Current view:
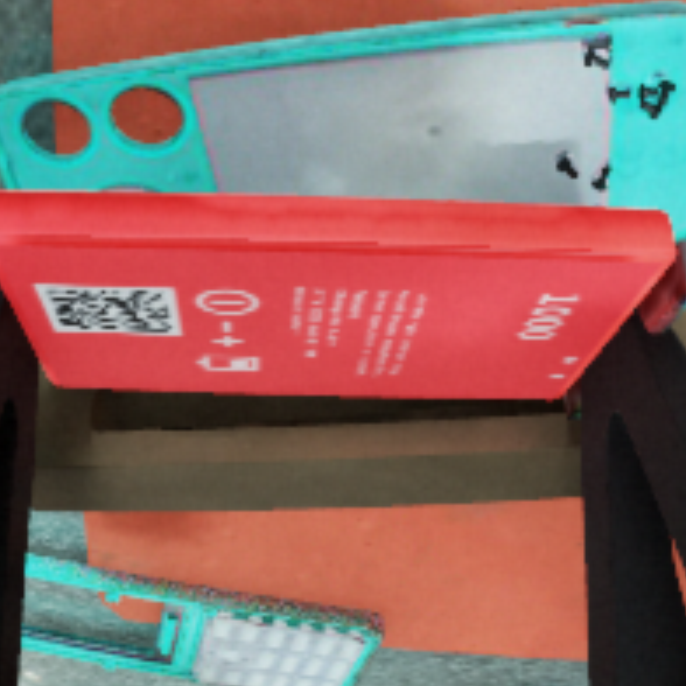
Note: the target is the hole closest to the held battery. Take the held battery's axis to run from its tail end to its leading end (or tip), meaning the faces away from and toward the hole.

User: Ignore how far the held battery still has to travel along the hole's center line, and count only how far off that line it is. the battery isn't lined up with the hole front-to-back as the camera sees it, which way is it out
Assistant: forward, toward the camera
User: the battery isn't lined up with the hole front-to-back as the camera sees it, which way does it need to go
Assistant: back, away from the camera
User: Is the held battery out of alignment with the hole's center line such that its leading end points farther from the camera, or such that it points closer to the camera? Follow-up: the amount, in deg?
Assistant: farther, 12°
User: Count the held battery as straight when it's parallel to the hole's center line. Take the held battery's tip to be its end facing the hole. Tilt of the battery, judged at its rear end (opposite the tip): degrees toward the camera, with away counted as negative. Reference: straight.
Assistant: 12°
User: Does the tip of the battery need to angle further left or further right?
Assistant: Further right
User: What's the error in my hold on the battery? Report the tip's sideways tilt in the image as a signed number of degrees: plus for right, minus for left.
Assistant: -10°
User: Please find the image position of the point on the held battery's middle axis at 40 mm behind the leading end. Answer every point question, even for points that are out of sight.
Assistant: (344, 233)
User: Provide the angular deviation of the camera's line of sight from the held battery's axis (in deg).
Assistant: 20°
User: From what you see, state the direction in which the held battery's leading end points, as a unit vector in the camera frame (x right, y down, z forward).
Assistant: [-0.07, 0.42, 0.91]
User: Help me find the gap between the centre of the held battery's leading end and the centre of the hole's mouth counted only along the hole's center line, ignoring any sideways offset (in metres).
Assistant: 0.0095 m
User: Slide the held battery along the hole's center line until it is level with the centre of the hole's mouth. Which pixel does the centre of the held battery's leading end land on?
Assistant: (331, 411)
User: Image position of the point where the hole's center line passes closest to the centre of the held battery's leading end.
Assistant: (319, 359)
